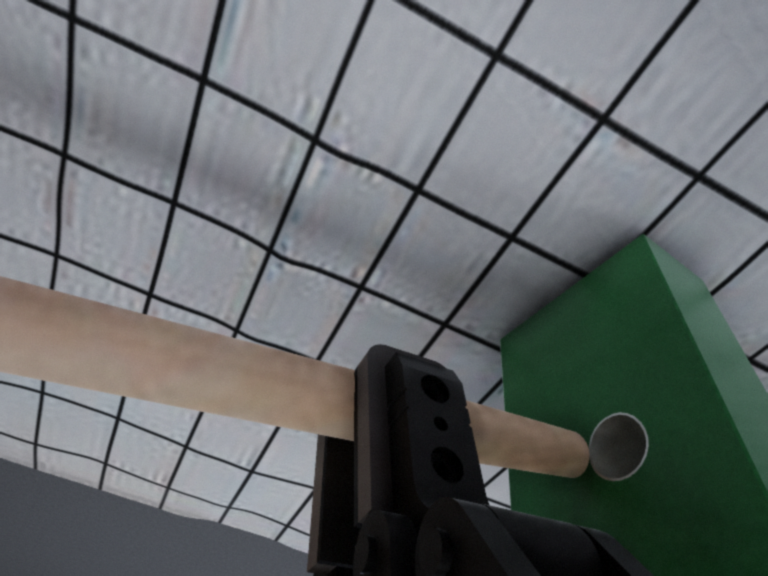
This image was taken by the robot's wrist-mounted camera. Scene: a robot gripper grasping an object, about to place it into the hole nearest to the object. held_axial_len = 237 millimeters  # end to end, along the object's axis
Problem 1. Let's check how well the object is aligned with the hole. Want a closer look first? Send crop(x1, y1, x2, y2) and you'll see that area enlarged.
crop(380, 306, 650, 576)
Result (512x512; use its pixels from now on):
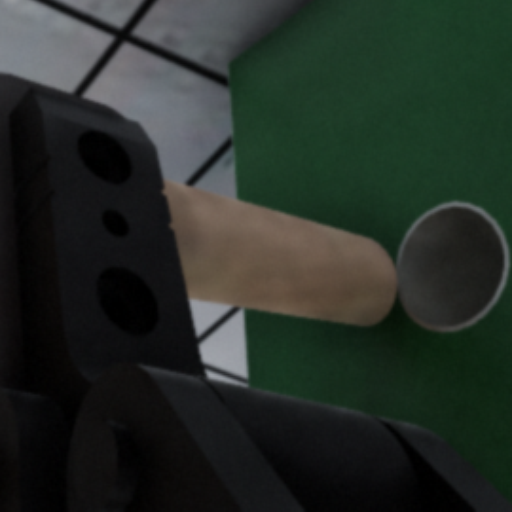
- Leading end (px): (368, 281)
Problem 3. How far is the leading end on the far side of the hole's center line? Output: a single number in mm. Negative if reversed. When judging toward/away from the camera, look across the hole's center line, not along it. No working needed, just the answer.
8
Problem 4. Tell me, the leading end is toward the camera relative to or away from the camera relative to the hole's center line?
Away
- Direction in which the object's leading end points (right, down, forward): [0.88, 0.30, 0.37]
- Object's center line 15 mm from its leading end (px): (289, 263)
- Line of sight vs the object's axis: 44 degrees
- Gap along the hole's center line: 3 mm
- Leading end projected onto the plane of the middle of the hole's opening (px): (382, 289)
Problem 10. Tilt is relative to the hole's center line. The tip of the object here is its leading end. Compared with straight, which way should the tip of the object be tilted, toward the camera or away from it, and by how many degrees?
Toward the camera, 5°
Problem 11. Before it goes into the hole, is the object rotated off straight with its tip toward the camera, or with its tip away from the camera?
It's rotated with its tip away from the camera.
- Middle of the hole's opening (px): (448, 264)
